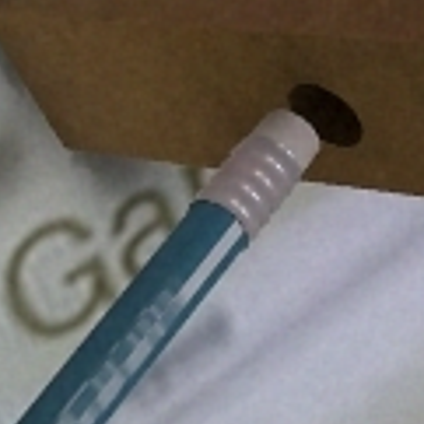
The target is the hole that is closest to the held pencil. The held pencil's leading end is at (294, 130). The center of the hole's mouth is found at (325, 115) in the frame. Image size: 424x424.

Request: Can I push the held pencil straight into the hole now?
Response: No. Swing the held pencil's rear end 5° further from the camera, pivoting on its leading end. Move the held pencil 1.5 mm to the right and 1.5 mm further from the camera. Then push it straight in.
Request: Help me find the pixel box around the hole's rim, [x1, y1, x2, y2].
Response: [288, 83, 362, 146]
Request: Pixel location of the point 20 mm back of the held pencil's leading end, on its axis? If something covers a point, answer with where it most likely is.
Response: (192, 258)
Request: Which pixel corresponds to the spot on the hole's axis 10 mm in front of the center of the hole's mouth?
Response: (274, 181)
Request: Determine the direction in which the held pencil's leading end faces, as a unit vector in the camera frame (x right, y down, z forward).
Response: [0.59, -0.66, 0.46]
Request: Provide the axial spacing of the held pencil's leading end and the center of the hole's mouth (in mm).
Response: 4.6 mm
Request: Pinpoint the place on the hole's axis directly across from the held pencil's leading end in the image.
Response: (302, 145)
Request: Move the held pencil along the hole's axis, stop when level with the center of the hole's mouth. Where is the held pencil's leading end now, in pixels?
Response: (318, 100)
